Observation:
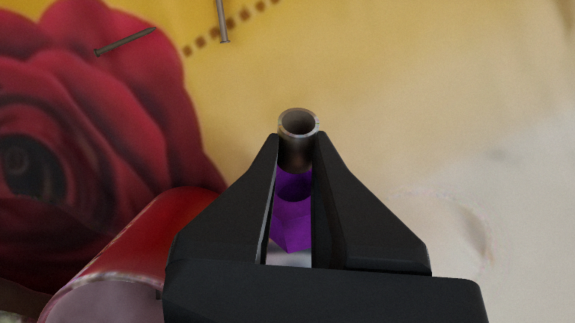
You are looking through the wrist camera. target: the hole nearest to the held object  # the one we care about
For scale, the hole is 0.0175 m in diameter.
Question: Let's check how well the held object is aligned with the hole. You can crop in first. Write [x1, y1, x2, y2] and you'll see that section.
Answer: [240, 140, 380, 280]
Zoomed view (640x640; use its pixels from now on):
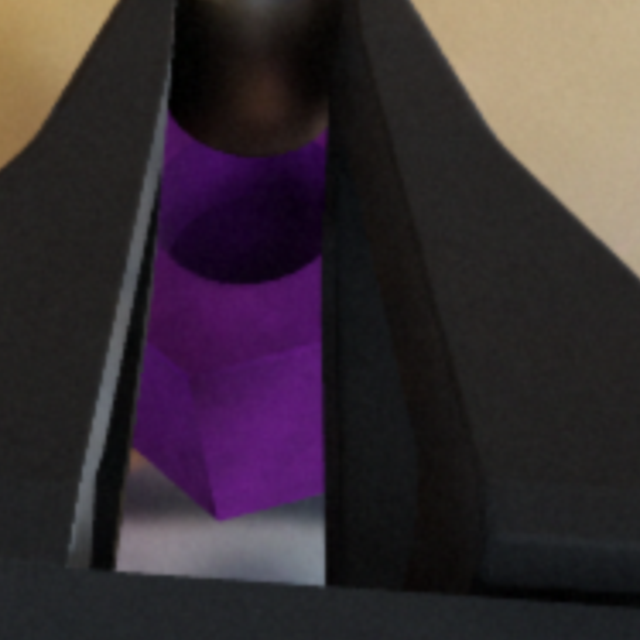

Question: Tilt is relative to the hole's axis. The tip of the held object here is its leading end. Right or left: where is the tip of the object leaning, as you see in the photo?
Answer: left

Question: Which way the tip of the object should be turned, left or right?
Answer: It should be turned to the right.

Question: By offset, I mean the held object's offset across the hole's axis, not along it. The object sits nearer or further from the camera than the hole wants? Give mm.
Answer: Nearer, 0.6 mm.

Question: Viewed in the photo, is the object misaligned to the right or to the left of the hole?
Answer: Right

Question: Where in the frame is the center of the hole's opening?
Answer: (248, 202)

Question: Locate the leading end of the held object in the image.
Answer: (251, 88)

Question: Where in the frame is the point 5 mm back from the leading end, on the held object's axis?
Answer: (254, 48)

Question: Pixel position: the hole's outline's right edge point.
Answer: (346, 187)

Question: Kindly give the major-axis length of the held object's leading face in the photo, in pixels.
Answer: 177 px

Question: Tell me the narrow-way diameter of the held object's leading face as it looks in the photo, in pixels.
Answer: 135 px

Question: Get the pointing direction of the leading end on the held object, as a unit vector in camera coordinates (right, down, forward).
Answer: [-0.05, 0.64, 0.77]

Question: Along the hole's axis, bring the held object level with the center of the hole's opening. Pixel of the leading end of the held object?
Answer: (267, 205)

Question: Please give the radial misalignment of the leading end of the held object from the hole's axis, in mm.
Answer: 1.8 mm
